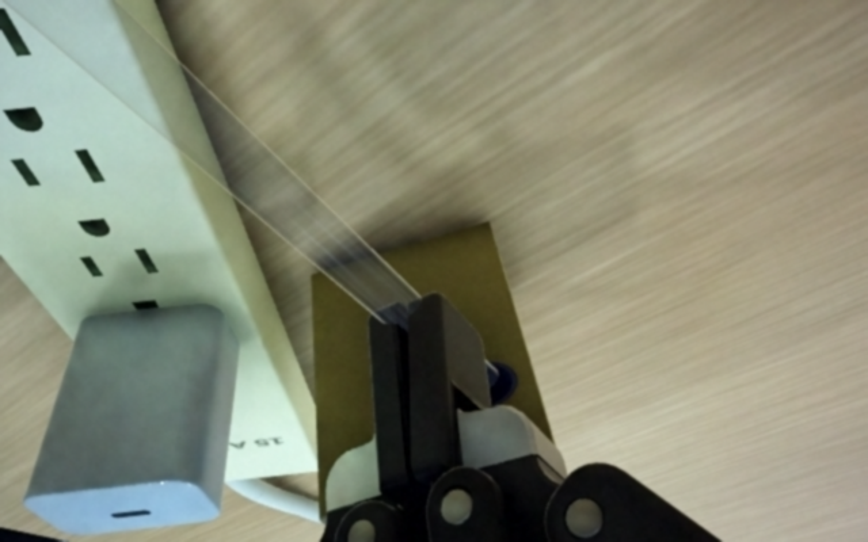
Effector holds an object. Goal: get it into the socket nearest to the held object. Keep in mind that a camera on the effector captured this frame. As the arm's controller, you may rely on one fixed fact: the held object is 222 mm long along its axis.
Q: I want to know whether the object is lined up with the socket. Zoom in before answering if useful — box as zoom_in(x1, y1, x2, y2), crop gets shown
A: zoom_in(410, 310, 550, 450)
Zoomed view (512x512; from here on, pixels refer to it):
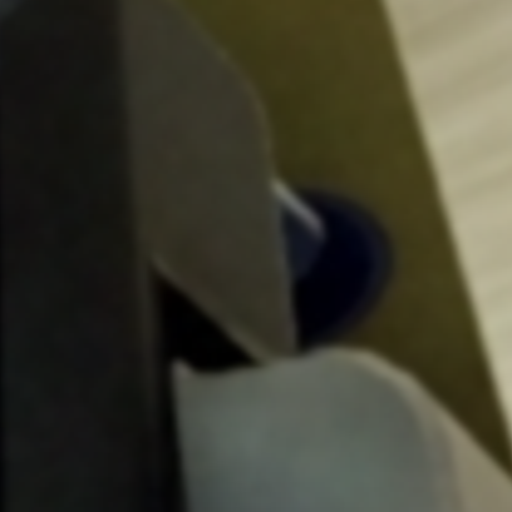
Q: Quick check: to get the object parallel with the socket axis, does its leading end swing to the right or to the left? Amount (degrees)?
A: 14 deg left
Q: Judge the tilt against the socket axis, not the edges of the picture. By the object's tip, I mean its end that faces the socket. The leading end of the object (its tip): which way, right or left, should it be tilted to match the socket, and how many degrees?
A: Left, 14°
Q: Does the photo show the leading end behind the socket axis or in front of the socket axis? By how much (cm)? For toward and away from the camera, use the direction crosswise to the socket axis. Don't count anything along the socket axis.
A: 0.00 cm
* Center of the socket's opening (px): x=265, y=274
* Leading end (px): x=255, y=257
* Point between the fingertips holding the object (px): x=64, y=46
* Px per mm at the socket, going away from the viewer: 13.6
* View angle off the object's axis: 35 deg
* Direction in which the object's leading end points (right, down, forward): [0.48, 0.51, 0.72]
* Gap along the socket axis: 0.24 cm
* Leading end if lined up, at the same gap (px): x=257, y=256
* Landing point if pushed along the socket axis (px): x=263, y=275
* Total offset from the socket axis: 0.02 cm
